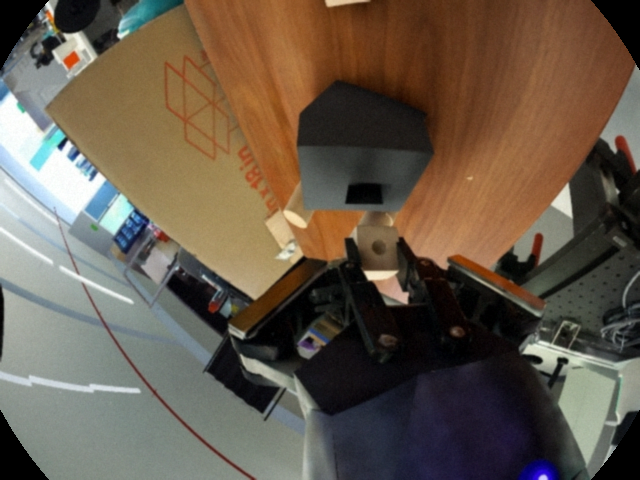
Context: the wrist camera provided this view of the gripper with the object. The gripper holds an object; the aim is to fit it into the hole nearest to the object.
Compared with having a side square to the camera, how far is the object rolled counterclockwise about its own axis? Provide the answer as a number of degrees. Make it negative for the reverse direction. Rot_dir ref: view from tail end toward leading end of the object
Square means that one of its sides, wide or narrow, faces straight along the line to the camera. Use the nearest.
-19

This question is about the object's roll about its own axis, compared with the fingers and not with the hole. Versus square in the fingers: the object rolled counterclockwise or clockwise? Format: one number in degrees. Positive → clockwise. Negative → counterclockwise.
9

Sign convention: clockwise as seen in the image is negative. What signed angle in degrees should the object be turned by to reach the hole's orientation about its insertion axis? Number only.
6

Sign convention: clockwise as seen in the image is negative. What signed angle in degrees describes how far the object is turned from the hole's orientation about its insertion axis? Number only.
-6

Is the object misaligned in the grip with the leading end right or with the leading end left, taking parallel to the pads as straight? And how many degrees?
0°
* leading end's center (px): [370, 233]
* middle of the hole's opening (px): [367, 194]
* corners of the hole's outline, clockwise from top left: [348, 182], [392, 184], [382, 205], [344, 204]
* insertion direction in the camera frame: [0.01, -0.94, 0.35]
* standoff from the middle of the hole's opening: 31.4 mm
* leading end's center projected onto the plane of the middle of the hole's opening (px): [367, 194]
